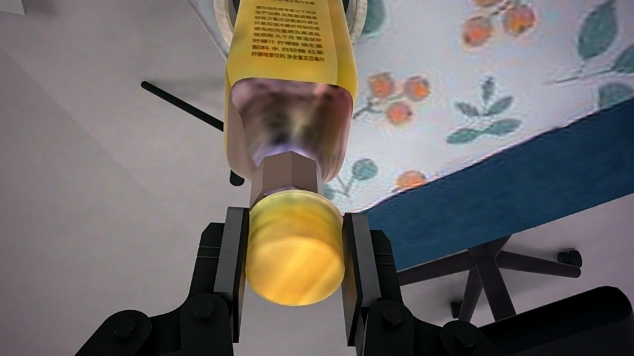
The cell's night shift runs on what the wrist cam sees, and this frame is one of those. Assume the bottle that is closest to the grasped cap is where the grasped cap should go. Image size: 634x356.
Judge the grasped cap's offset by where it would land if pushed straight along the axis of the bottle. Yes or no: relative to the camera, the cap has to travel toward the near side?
No
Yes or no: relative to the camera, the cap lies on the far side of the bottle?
No
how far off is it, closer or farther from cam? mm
closer, 1.9 mm
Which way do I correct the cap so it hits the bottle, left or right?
left
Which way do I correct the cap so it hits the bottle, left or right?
left
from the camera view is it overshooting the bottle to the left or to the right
to the right
